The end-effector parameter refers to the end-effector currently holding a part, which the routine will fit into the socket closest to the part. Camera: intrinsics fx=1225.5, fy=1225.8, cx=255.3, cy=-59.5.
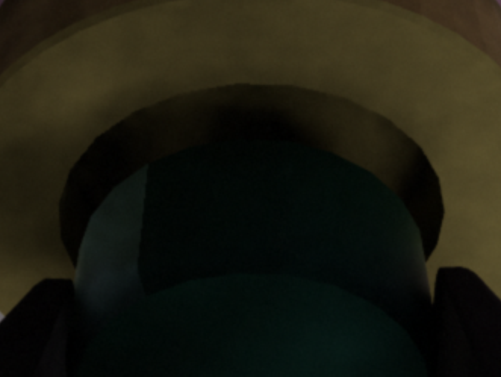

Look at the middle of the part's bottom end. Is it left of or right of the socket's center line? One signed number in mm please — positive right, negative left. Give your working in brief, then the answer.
Leading end at (251, 271), socket at (251, 224)
Gap along the axis ≈ 2.5 mm
Pushed straight in, it lands at (251, 252)
Its miss has a component of 1.2 px left
Scale that way ≈ 10.09 px/mm
Offset = 1.2 / 10.09 = 0.1 mm
Answer: -0.1

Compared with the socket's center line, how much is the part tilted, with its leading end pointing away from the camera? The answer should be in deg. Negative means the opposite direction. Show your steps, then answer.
If it were straight, the part would be seen about 52° from end-on
It's seen about 46° from end-on
Its back end leans 52 - 46 = 6° toward the camera, so its leading end points away from the camera
Answer: 6

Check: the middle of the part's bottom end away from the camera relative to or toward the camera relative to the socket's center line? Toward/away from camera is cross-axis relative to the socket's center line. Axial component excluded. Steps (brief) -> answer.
Leading end at (251, 271), socket at (251, 224)
Gap along the axis ≈ 2.5 mm
Pushed straight in, it lands at (251, 252)
Its miss has a component of 27.4 px away from the camera
Scale that way ≈ 6.65 px/mm
Offset = 27.4 / 6.65 = 4.1 mm
Answer: away
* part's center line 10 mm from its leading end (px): (252, 353)
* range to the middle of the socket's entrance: 12.3 cm
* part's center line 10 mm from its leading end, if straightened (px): (254, 360)
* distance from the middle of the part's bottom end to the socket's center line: 4.1 mm
